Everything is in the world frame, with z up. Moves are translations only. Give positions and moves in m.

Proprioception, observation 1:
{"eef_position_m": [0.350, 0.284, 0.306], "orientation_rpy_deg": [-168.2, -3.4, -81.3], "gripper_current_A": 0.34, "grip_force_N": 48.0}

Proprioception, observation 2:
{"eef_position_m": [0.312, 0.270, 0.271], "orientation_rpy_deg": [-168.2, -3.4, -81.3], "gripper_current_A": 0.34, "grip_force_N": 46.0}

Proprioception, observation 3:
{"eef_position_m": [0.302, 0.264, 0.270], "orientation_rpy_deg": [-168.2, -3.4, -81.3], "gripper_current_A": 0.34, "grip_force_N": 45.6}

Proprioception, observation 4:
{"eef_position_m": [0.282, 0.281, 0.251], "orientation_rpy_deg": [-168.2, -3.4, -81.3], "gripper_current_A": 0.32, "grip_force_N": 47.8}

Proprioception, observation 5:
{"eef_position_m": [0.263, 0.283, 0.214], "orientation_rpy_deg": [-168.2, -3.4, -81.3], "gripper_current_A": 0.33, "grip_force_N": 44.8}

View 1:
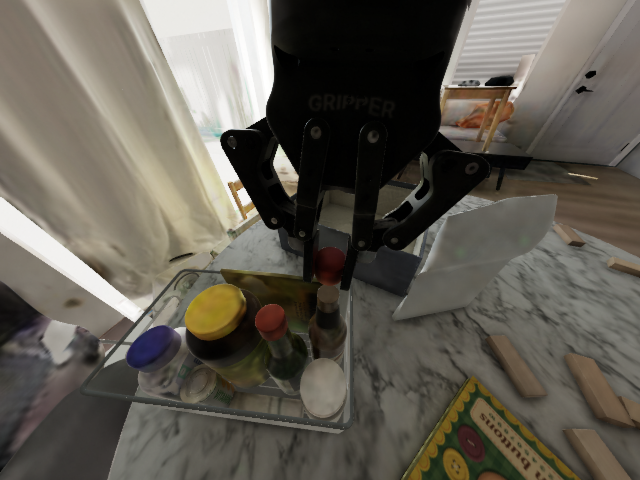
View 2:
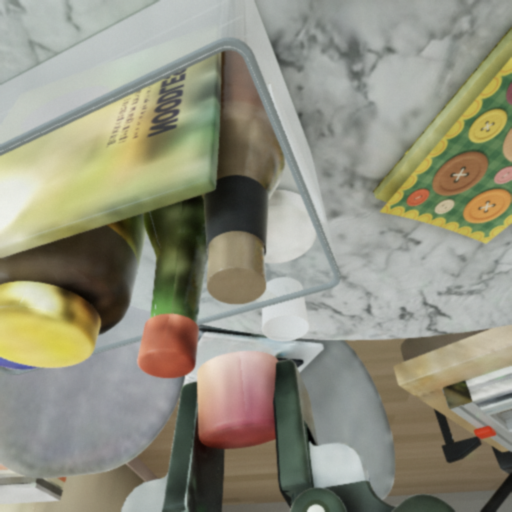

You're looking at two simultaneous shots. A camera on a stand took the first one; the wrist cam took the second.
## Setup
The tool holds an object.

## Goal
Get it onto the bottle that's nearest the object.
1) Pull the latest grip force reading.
44.8 N
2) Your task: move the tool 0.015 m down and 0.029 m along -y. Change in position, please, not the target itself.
[0.000, -0.029, -0.015]
